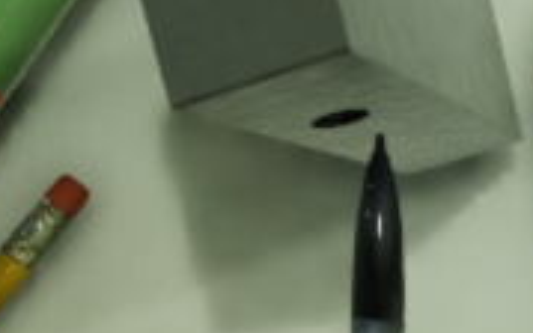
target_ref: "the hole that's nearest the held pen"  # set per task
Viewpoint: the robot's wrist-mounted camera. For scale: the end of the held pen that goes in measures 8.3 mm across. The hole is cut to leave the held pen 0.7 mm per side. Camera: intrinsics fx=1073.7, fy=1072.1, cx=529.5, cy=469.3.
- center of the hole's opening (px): (340, 118)
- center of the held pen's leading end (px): (380, 134)
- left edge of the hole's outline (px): (310, 125)
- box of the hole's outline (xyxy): [310, 109, 370, 128]
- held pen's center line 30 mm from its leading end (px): (377, 330)
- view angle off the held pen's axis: 78.7 degrees
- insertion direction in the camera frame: [-0.23, -0.97, -0.12]
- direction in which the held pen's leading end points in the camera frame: [0.03, -0.99, -0.10]
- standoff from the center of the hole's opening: 5.7 mm
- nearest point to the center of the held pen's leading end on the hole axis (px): (349, 153)
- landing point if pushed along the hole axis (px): (371, 97)
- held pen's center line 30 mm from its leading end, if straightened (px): (427, 324)

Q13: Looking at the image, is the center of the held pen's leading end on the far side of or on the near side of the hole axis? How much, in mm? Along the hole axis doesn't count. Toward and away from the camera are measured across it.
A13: near side, 9.0 mm

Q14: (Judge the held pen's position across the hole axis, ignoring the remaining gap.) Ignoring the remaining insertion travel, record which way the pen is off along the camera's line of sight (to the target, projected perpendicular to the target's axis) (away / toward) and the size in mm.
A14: Toward, 9.0 mm

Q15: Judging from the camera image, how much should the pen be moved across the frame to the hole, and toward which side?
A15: 5.4 mm toward the left
